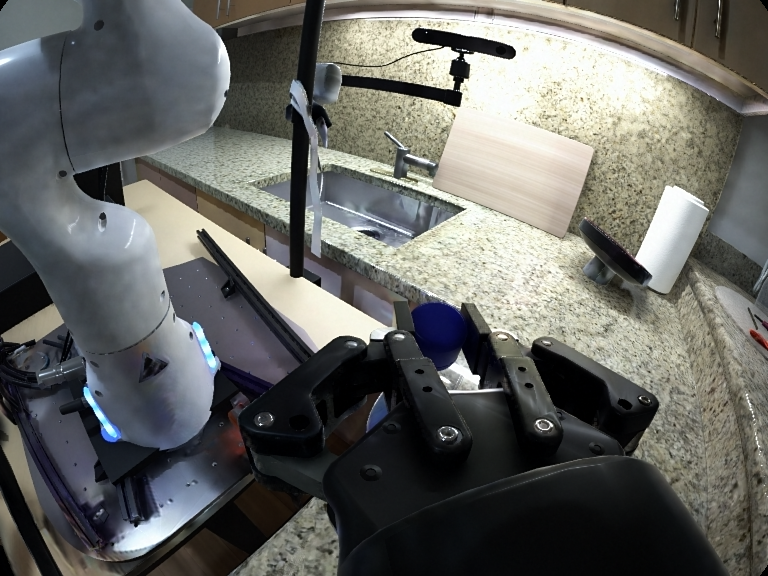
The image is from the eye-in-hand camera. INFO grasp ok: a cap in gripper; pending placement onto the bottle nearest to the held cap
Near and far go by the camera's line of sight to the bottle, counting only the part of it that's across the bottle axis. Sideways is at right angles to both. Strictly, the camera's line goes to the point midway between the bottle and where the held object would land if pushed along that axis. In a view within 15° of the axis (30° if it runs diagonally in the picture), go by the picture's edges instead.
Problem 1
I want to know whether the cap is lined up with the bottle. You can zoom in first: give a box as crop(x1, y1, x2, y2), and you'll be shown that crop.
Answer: crop(360, 290, 490, 420)
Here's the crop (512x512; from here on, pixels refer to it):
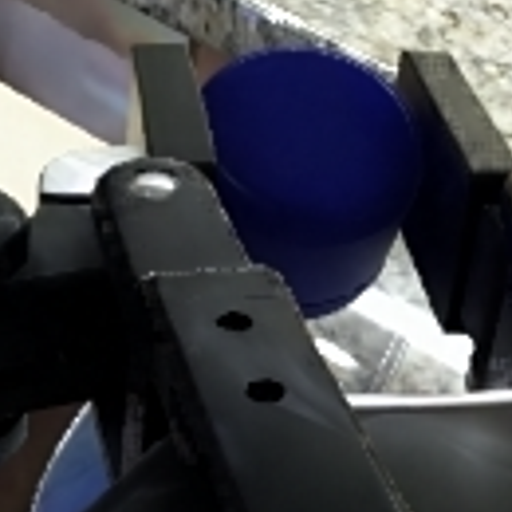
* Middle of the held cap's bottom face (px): [281, 225]
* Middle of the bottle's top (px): [323, 320]
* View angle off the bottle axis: 43°
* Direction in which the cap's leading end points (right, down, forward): [-0.04, 0.69, 0.73]
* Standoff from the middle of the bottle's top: 13.6 mm
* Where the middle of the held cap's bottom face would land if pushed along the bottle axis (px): [260, 291]
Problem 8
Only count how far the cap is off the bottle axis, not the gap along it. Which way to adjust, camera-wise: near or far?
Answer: Near.
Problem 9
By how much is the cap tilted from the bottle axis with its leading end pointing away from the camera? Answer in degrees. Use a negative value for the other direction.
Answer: 12
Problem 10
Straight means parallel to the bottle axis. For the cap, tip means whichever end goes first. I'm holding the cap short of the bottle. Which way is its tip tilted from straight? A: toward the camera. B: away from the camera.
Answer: B
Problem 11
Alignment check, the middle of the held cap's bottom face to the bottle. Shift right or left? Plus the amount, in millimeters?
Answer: Right, 9.8 mm
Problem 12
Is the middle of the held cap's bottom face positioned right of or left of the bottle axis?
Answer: Left
